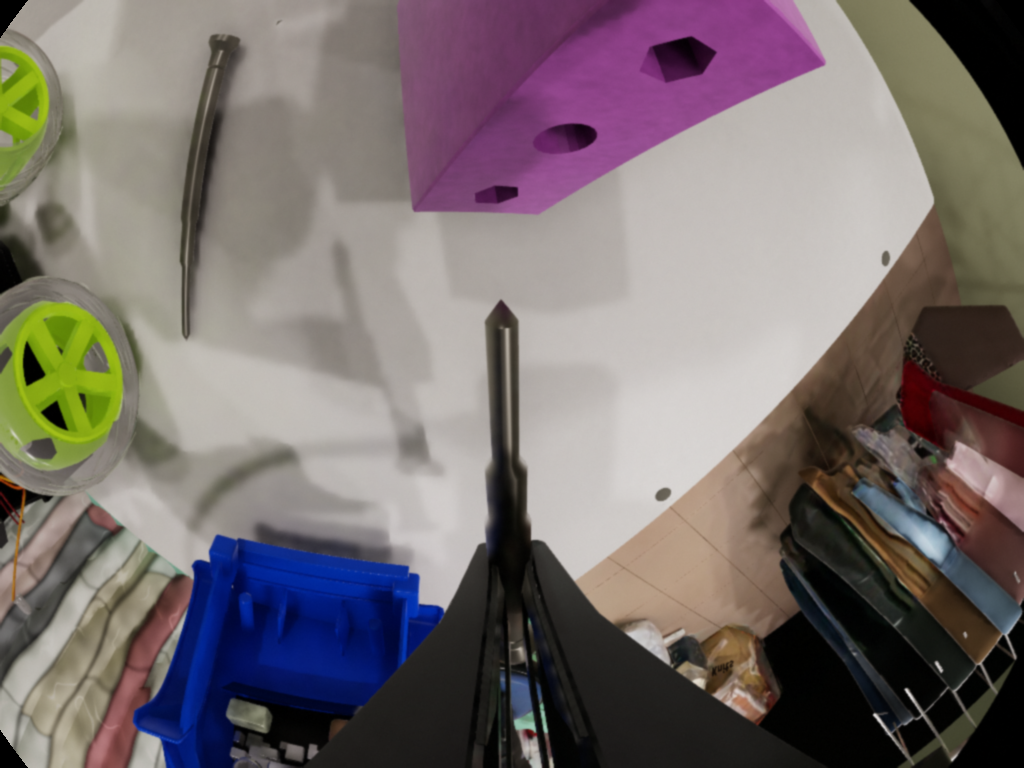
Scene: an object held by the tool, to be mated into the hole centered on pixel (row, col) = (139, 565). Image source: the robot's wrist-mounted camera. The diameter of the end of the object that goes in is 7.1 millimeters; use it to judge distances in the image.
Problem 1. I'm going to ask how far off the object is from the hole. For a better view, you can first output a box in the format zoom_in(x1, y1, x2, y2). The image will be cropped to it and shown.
zoom_in(280, 60, 760, 540)
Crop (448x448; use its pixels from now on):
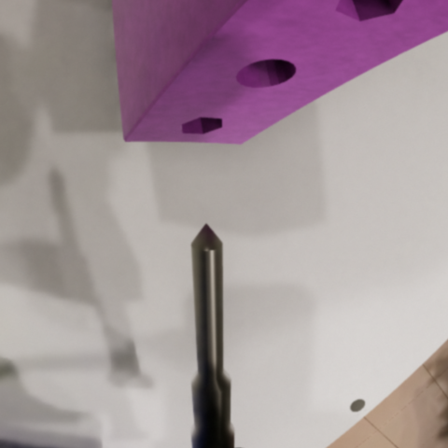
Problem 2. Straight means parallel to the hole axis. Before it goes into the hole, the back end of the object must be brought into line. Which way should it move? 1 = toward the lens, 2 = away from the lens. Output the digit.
1
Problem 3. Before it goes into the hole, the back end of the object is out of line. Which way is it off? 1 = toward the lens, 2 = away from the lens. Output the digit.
2
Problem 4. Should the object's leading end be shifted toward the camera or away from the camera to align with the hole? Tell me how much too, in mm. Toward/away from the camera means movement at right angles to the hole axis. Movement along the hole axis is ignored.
toward, 1.3 mm
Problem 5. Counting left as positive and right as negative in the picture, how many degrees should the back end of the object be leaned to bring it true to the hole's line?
-9°
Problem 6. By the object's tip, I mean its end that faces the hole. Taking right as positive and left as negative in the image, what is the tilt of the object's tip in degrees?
9°
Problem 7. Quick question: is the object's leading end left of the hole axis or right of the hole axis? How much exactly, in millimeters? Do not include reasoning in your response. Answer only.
left, 11.8 mm
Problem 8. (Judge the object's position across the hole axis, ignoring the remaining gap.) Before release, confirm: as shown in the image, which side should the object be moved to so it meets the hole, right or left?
Right
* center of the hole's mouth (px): x=266, y=74
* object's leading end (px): x=206, y=222
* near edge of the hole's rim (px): x=266, y=59
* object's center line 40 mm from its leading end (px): x=212, y=418
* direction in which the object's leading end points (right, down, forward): [-0.01, -0.84, -0.55]
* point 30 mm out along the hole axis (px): x=303, y=281
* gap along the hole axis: 20.2 mm
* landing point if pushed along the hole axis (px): x=186, y=91
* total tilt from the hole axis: 30 degrees
